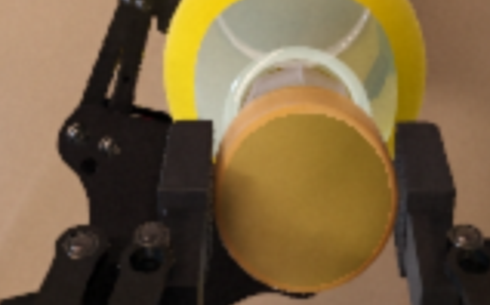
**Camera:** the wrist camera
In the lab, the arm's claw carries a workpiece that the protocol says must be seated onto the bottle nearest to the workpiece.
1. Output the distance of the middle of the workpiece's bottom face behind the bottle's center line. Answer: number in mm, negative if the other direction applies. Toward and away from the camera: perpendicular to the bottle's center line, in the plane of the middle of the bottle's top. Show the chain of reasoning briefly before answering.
Leading end at (302, 175), bottle at (298, 141)
Gap along the axis ≈ 27.9 mm
Pushed straight on, it lands at (299, 127)
Its miss has a component of 13.3 px toward the viewer
Scale that way ≈ 4.89 px/mm
Offset = 13.3 / 4.89 = 2.7 mm
=> -2.7
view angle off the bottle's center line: 17°
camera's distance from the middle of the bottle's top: 22.6 cm
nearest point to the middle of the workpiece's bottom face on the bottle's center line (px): (301, 190)
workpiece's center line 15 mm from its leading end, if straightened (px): (304, 206)
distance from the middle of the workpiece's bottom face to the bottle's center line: 2.7 mm
